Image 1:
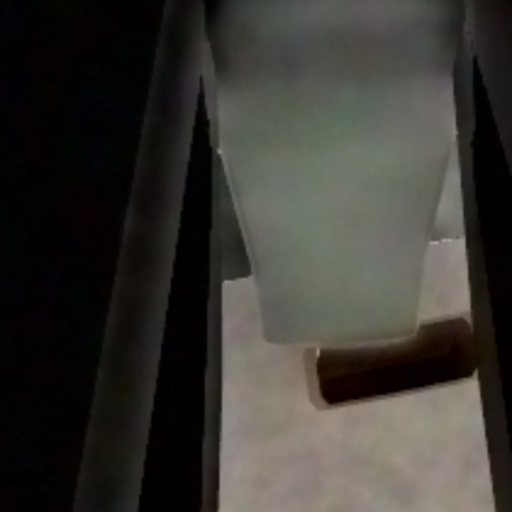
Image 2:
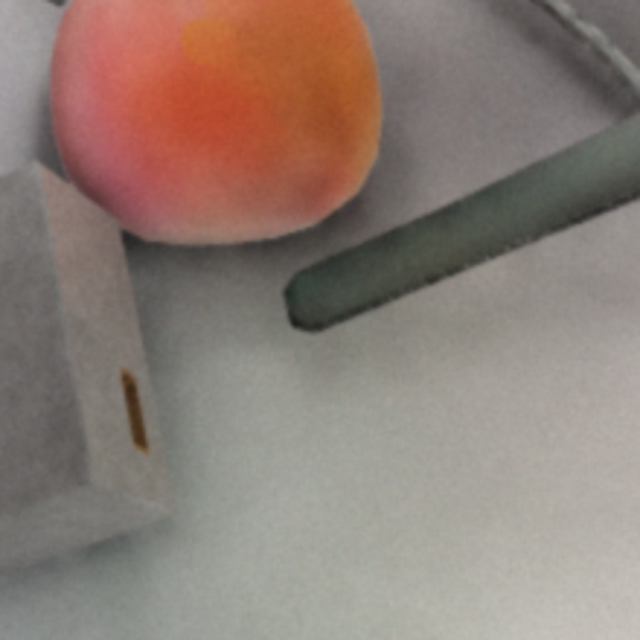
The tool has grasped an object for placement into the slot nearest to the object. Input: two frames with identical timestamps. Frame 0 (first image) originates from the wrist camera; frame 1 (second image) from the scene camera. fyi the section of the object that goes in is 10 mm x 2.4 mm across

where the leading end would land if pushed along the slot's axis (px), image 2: (125, 377)
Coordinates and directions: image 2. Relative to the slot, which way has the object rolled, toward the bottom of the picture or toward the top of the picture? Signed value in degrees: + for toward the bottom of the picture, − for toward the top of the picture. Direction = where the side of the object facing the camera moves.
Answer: -7
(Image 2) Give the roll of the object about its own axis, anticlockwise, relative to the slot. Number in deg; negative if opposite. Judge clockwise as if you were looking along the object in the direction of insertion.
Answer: -7
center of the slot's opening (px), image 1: (396, 360)
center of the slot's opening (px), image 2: (134, 410)
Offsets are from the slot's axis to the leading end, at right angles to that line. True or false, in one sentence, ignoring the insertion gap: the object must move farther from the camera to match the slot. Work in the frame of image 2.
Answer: False, it must not move farther from the camera.
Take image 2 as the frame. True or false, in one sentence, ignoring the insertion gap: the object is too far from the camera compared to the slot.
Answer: True, it is too far from the camera.
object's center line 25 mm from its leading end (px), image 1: (338, 256)
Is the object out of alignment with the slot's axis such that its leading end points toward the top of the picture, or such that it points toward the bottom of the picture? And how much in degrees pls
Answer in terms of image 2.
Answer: 1° down
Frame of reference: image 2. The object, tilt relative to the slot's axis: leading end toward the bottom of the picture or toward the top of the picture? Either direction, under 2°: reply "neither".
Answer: neither
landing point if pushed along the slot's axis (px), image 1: (329, 389)
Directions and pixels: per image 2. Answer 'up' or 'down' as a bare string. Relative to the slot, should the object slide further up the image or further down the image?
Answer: down
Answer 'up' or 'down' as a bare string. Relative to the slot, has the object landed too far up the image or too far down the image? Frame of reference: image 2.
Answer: up
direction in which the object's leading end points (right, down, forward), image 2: [-0.84, 0.37, 0.39]
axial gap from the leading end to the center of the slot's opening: 27.7 mm
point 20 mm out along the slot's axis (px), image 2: (252, 363)
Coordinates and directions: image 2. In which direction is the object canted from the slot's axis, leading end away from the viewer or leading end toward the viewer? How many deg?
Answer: 1° toward
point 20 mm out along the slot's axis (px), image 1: (409, 315)
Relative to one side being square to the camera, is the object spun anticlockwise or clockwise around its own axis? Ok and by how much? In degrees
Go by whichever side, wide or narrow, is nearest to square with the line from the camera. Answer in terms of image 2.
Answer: 35° clockwise
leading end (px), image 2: (289, 309)
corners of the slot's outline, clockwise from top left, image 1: (313, 345), (468, 315), (479, 376), (322, 407)
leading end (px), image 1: (339, 327)
